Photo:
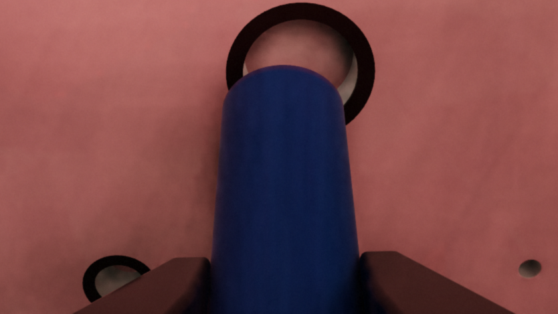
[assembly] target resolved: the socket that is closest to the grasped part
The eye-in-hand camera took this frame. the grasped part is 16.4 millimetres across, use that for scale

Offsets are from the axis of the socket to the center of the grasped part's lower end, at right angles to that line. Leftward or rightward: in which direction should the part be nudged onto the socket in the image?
Rightward
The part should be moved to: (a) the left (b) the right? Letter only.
b
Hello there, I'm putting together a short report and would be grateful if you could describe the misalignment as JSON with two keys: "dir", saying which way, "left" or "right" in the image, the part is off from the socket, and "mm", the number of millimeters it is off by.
{"dir": "left", "mm": 2.8}
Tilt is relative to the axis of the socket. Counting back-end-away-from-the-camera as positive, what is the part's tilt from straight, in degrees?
13.9 degrees
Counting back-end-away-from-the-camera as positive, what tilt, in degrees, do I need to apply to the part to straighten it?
-13.9 degrees
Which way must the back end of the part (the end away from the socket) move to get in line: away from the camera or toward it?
Toward it
